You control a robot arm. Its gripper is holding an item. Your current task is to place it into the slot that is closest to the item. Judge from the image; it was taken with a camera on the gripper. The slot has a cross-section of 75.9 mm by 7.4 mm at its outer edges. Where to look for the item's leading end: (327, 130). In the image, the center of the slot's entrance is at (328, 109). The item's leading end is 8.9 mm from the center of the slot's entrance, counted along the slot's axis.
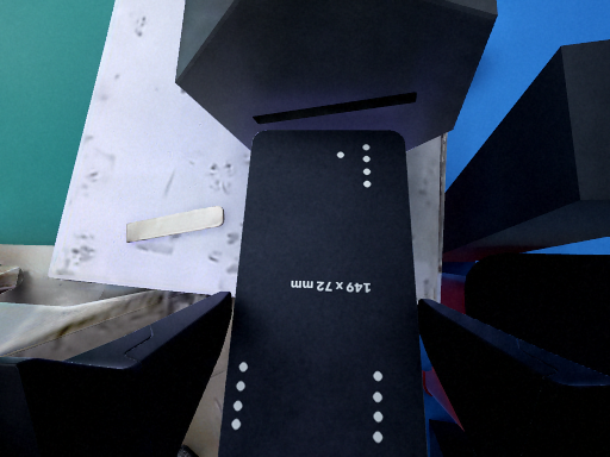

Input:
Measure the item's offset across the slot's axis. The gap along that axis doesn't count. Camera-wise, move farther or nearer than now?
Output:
Nearer
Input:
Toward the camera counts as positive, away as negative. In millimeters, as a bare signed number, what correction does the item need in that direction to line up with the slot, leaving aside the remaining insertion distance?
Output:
2.8
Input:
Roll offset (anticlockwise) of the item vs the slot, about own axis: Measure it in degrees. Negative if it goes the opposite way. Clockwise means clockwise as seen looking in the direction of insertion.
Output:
-14.0
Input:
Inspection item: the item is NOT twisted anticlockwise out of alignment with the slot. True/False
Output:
True
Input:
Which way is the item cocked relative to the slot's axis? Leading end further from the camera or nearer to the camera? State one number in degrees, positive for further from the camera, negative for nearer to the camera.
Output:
7.0
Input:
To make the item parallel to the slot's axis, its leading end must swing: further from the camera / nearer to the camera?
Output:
nearer
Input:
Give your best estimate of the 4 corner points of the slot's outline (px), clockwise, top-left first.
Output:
(251, 116), (417, 91), (415, 102), (258, 124)
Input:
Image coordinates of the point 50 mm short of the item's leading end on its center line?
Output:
(325, 233)
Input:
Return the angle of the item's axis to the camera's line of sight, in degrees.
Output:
54.0°
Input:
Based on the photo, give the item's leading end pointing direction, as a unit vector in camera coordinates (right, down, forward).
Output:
[0.04, -0.96, 0.29]
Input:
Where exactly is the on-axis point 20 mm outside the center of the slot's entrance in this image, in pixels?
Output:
(327, 150)
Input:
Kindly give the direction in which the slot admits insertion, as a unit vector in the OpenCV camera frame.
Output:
[0.04, -0.98, 0.17]
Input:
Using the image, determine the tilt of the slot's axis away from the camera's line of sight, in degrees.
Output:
57.3°
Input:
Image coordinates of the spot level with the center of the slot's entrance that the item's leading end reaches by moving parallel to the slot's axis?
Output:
(327, 113)
